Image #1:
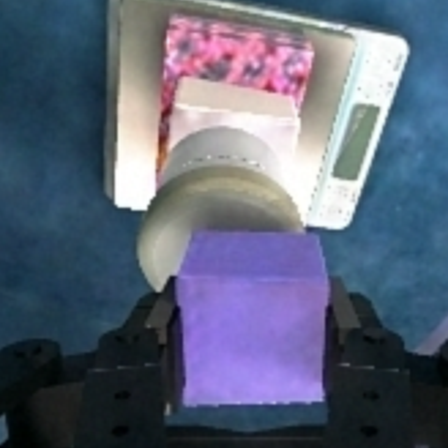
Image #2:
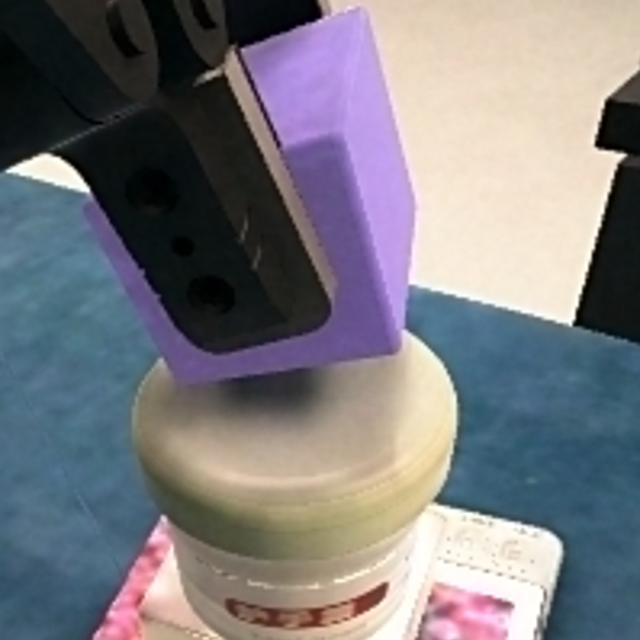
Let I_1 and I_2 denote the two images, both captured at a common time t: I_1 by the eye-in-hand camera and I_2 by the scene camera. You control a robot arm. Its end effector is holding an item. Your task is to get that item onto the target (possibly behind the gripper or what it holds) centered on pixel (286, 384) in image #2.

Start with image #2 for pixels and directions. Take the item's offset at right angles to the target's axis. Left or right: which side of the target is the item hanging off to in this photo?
right
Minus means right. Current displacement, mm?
-2.2 mm
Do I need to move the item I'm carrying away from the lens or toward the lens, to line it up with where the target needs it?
I need to move it toward the lens.
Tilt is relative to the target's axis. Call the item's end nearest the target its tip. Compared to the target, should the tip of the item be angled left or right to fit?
Left.
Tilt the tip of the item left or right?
Left
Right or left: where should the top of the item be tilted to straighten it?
right
